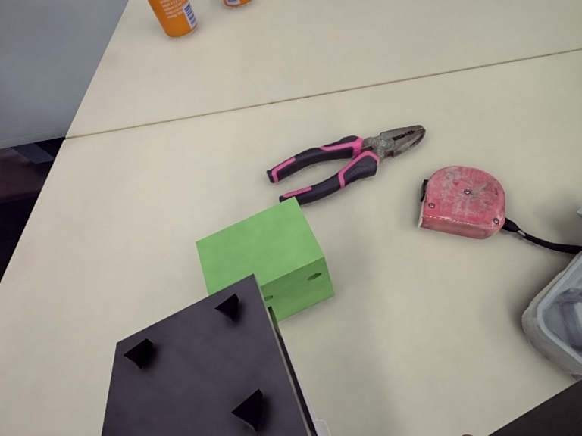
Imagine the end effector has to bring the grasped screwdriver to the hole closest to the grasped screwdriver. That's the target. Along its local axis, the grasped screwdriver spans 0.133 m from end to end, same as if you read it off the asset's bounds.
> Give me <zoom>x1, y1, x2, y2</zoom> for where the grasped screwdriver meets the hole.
<zoom>230, 260, 330, 360</zoom>
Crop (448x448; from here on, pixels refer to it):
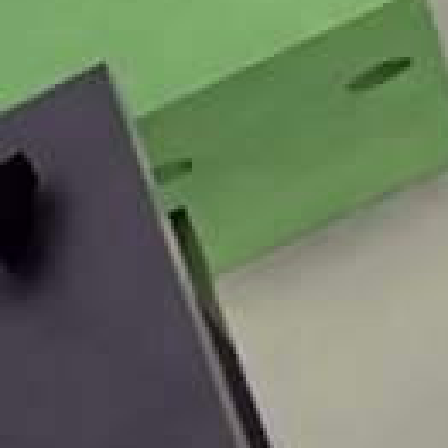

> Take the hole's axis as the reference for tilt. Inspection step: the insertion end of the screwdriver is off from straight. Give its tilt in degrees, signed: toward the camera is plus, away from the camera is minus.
-22°

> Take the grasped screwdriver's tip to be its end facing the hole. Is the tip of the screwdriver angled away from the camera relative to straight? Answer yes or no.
yes
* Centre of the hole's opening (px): (160, 175)
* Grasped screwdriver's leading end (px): (172, 211)
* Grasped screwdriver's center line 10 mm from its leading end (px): (196, 277)
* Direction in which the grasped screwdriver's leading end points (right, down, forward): [-0.34, -0.53, 0.78]
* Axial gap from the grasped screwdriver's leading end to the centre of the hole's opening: 4.8 mm
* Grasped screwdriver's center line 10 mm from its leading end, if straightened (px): (200, 289)
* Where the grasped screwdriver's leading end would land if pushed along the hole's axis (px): (159, 176)
